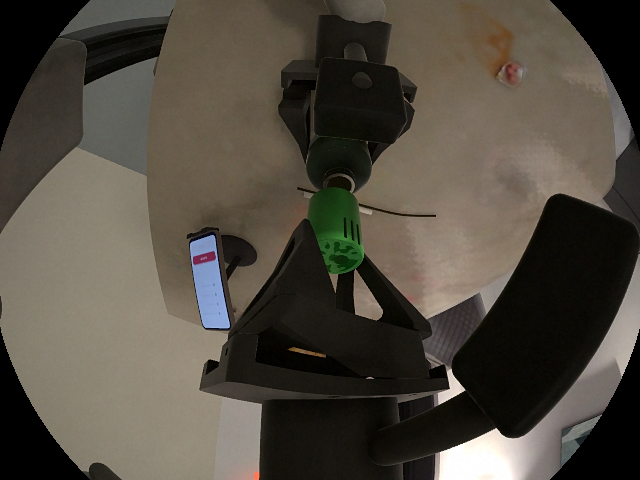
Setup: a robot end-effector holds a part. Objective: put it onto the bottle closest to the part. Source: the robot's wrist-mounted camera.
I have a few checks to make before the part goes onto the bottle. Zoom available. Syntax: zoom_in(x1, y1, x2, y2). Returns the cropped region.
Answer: zoom_in(250, 120, 400, 270)
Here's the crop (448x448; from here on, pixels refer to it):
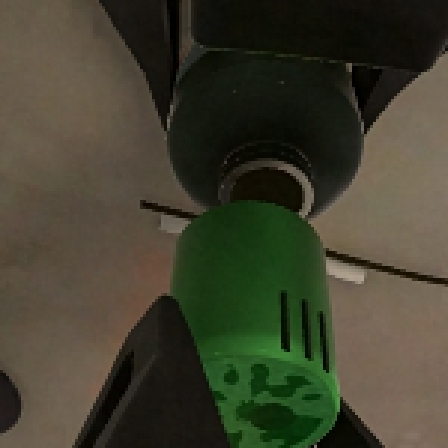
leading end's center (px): (249, 261)
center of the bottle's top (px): (266, 200)
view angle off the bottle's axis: 36°
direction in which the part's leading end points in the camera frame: [0.05, -0.76, 0.65]
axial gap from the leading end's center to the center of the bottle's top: 2.76 cm
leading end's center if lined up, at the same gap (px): (267, 267)
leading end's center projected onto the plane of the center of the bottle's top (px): (250, 194)
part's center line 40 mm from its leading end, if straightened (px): (246, 392)
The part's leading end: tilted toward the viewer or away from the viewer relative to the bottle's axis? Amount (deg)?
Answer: 0°
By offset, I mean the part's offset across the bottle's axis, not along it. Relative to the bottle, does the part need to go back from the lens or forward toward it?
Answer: Back from the lens, 1.9 mm.
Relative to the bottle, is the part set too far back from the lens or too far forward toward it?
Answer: Too far forward toward the lens, 1.9 mm.
